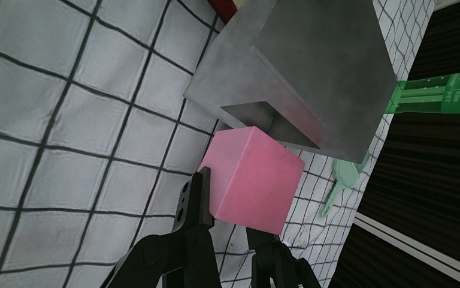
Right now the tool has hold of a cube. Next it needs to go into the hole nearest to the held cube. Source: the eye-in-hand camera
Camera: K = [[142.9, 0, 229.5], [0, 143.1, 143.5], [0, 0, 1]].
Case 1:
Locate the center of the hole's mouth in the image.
(264, 125)
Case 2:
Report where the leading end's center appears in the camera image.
(257, 144)
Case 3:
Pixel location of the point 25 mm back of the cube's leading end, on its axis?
(244, 175)
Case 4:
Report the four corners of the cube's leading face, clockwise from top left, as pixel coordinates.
(216, 130), (255, 124), (306, 162), (258, 155)
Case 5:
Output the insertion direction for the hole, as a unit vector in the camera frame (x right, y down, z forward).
[0.45, -0.89, 0.06]
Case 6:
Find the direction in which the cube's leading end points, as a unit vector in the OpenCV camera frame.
[0.40, -0.89, 0.20]
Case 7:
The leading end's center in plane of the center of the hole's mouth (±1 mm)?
No
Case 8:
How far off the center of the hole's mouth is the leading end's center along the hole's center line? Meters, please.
0.0123 m
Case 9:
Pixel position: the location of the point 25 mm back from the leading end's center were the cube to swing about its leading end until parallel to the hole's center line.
(242, 174)
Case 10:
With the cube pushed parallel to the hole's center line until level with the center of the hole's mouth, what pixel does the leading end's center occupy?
(264, 130)
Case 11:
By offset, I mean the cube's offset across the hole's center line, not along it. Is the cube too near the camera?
No
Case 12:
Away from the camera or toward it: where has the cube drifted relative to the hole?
Away from it
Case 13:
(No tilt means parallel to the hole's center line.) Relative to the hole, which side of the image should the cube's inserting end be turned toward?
Right
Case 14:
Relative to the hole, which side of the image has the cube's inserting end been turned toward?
Left
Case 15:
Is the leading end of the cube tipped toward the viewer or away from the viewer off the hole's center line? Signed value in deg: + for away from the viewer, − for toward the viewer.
8
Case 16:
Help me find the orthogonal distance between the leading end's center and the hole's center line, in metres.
0.0116
